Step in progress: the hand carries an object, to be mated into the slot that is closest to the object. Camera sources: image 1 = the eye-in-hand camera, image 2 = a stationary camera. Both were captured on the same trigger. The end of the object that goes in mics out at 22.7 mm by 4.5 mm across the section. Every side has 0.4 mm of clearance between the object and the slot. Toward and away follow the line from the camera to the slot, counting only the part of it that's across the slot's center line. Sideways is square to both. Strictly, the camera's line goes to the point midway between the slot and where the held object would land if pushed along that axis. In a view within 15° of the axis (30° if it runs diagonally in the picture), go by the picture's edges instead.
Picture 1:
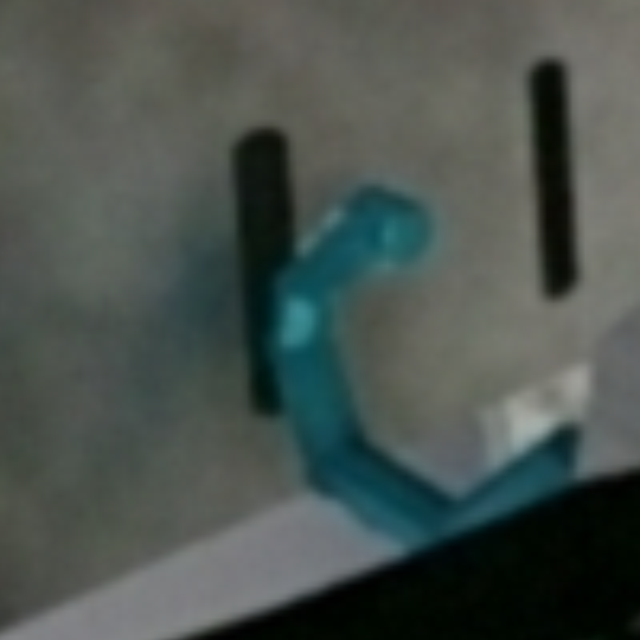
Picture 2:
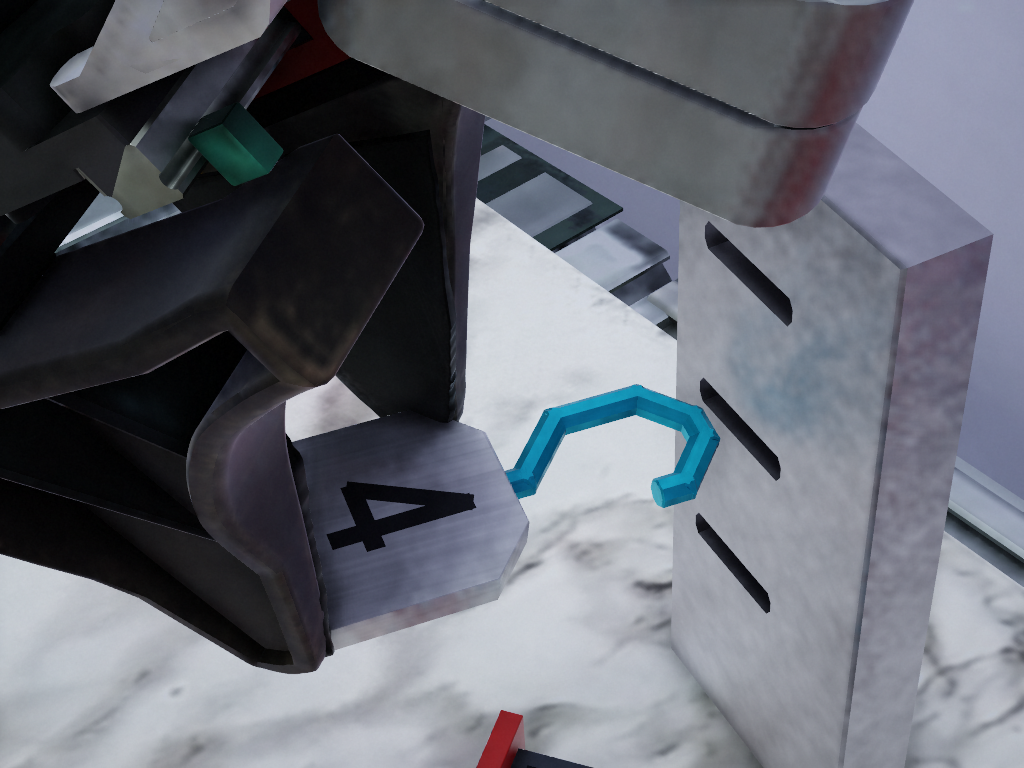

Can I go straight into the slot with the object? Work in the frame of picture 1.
No. Tilt the object's tail end 6 degrees toward the top of the picture, pivoting on its leading end. Twist it 11 degrees anticlockwise, as seen from its tail end. Shift the object 1.9 mm toward the top of the picture and 0.6 mm further from the camera. Then slide it straight in.
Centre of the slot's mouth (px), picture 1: (270, 272)
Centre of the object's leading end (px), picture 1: (288, 304)
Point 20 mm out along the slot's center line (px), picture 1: (430, 324)
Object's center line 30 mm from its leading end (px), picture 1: (546, 449)
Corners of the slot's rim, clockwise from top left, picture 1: (229, 135), (286, 121), (308, 403), (253, 426)
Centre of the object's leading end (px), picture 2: (711, 426)
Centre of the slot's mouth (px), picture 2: (739, 428)
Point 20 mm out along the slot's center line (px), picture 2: (631, 473)
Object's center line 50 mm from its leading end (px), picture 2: (416, 512)
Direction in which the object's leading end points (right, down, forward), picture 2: [0.92, -0.25, 0.29]
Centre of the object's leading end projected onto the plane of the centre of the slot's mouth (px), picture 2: (735, 416)
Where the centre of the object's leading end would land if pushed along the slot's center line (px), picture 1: (255, 293)
